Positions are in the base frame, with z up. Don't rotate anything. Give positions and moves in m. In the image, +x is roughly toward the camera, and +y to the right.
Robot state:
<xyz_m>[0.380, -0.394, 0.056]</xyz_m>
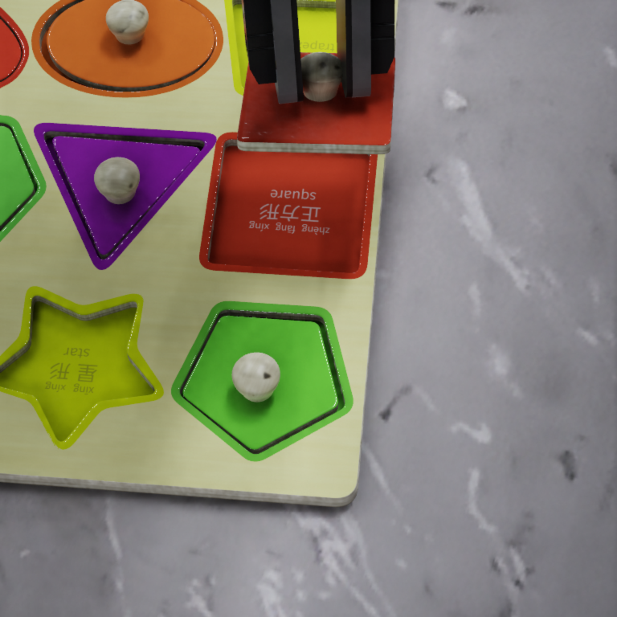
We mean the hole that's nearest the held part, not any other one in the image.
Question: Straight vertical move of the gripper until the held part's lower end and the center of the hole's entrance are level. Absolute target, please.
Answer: [0.380, -0.394, 0.019]
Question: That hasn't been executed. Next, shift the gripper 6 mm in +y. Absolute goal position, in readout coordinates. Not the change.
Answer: [0.380, -0.388, 0.056]
